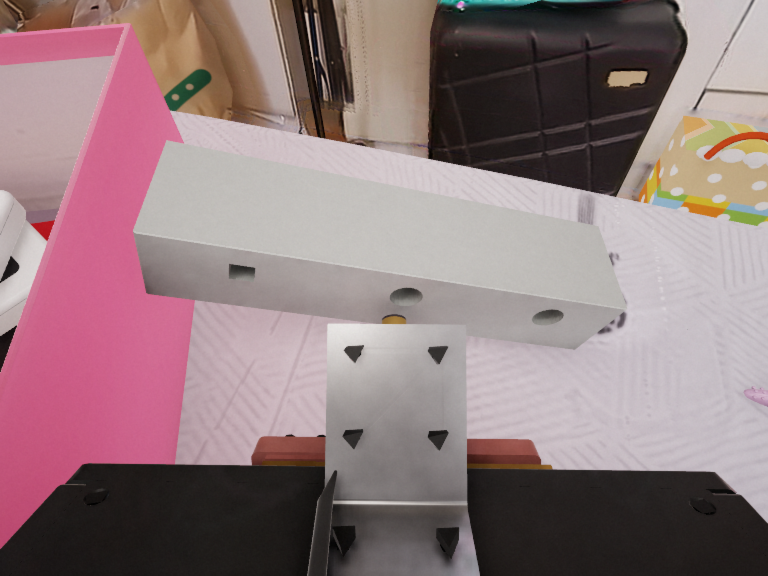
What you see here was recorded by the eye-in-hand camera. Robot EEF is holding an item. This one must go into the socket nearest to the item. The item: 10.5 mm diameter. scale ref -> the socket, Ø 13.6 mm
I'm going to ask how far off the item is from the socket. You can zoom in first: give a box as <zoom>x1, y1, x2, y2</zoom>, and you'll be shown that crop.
<zoom>350, 260, 450, 360</zoom>
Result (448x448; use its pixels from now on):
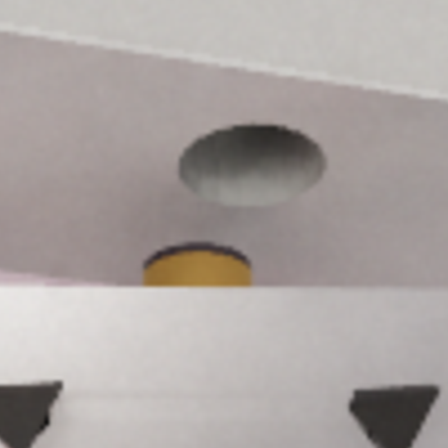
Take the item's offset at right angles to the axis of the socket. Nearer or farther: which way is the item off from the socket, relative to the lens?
Farther
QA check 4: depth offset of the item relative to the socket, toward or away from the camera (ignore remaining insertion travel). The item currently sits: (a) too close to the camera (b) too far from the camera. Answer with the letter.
b
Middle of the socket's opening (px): (251, 166)
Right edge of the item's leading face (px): (253, 265)
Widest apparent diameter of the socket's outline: 148 px
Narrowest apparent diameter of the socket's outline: 82 px
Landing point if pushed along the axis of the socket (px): (196, 223)
